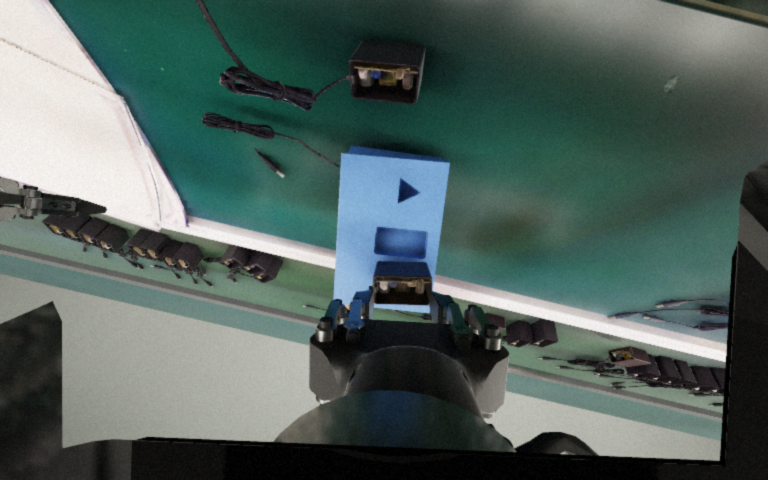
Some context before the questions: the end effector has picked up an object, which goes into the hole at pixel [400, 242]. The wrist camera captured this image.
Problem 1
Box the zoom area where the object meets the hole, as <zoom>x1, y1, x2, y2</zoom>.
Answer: <zoom>340, 200, 480, 340</zoom>
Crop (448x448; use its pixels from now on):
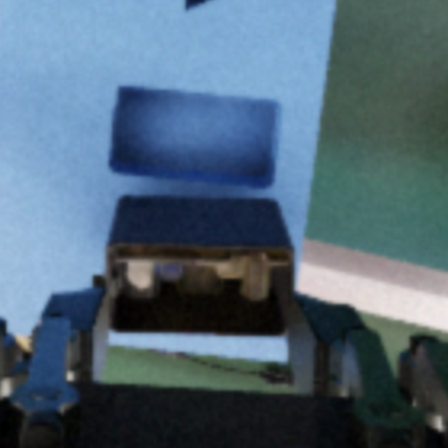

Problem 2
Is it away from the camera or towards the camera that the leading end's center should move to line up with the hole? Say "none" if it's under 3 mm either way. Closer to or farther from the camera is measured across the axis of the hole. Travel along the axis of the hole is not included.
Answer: towards

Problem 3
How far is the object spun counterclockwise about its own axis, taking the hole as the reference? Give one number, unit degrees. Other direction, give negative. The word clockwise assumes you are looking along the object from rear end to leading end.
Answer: 5

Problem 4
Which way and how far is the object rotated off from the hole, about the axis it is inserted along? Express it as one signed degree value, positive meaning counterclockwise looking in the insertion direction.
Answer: +5°

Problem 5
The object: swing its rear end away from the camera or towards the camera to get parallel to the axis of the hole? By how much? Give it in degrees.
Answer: 2° towards

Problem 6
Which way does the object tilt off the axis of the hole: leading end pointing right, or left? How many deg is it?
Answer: 1° right

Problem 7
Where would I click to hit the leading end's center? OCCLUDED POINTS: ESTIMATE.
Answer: (197, 236)

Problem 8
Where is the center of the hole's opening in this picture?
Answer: (194, 137)

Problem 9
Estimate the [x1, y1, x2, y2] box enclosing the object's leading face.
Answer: [116, 193, 280, 277]

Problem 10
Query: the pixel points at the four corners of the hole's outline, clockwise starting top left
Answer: (115, 84), (284, 101), (272, 189), (108, 173)

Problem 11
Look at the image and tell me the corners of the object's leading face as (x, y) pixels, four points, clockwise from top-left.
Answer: (116, 193), (280, 197), (276, 277), (116, 273)

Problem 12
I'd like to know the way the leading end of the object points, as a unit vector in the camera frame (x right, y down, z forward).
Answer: [0.05, -0.23, 0.97]

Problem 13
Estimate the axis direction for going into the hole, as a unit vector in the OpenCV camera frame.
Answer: [0.05, -0.20, 0.98]

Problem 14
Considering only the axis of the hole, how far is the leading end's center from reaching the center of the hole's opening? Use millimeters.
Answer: Can't tell exactly when looking along the axis: about 0 to 21 mm. A side view would help.

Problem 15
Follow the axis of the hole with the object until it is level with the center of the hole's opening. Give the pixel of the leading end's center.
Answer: (196, 231)

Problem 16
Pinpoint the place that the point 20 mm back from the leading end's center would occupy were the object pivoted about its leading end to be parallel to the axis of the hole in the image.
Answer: (198, 258)
